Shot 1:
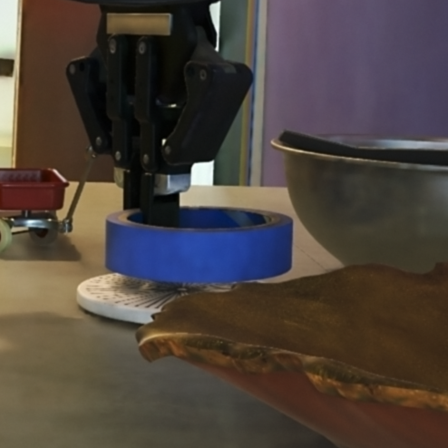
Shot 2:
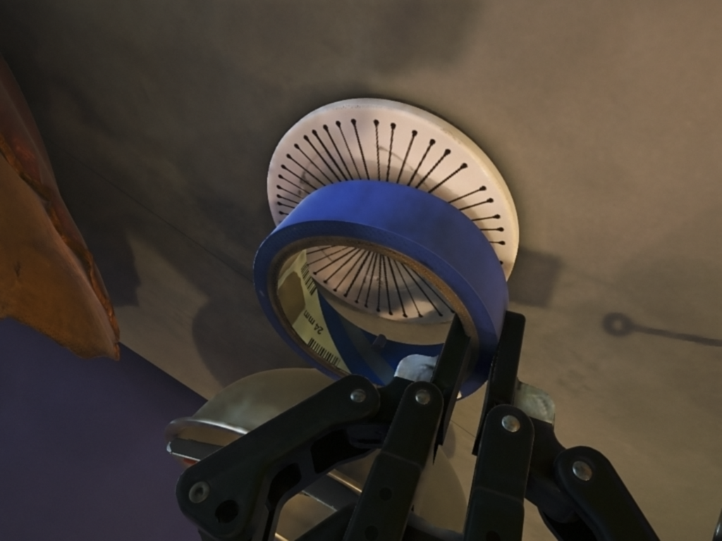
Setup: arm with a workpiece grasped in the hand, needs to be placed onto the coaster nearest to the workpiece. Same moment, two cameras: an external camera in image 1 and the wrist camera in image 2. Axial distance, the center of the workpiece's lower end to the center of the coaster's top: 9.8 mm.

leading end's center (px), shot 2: (388, 282)
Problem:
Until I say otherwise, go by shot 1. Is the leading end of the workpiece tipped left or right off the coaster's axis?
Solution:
right
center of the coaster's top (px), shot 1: (182, 289)
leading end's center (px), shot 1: (198, 265)
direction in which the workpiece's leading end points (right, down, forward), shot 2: [0.38, -0.63, 0.67]
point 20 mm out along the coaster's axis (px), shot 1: (184, 249)
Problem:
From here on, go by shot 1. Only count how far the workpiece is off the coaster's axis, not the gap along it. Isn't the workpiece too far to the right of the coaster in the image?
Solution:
Yes
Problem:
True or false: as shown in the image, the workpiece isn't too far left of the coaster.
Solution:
True
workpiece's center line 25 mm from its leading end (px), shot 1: (199, 216)
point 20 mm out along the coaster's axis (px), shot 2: (359, 266)
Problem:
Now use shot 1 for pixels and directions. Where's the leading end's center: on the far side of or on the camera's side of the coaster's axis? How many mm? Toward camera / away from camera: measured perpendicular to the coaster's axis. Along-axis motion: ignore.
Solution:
far side, 15.5 mm
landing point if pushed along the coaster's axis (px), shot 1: (197, 284)
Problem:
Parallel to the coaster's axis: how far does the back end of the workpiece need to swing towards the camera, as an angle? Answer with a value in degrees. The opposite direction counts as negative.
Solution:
0
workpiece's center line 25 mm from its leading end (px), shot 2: (365, 327)
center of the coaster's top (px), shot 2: (379, 234)
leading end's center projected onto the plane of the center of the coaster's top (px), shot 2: (396, 267)
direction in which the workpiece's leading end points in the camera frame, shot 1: [-0.01, 1.00, 0.08]
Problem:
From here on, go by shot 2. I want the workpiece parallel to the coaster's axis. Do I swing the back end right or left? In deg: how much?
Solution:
0°
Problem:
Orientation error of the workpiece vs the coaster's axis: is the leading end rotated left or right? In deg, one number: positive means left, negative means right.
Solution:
0
